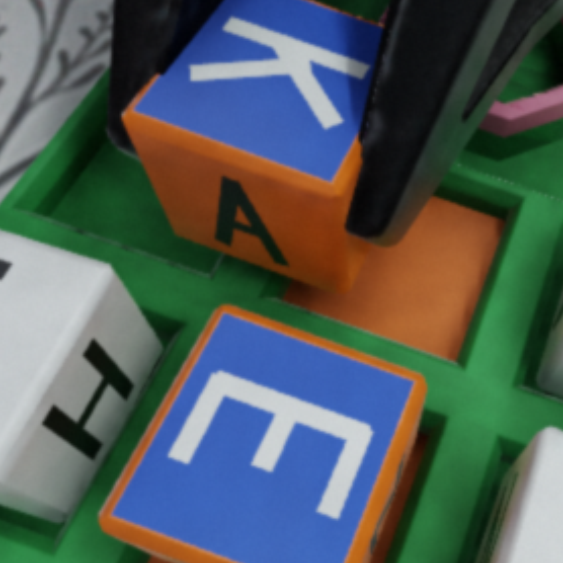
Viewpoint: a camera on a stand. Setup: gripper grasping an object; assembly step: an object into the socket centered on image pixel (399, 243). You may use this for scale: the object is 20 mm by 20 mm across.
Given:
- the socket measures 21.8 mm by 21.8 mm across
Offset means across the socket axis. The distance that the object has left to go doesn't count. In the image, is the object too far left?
Yes

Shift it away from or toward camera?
Toward

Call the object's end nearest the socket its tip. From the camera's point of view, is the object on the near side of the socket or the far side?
The far side.

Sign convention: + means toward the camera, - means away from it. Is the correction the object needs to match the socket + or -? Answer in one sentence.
The correction is +.
